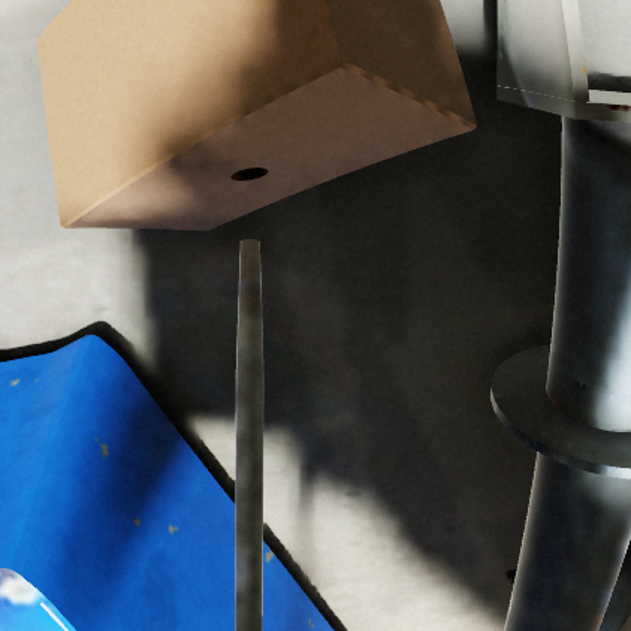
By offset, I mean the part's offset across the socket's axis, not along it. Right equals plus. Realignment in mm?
2 mm
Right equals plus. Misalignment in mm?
-2 mm
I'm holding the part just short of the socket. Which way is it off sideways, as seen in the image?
Left.
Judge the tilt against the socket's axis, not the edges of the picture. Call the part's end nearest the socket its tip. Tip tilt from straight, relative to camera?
5° away from the camera.
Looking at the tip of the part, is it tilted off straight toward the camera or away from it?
Away
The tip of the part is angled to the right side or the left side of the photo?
It is angled to the right side.
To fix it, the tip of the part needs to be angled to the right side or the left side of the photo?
It needs to be angled to the left side.
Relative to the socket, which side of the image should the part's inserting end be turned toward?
Left
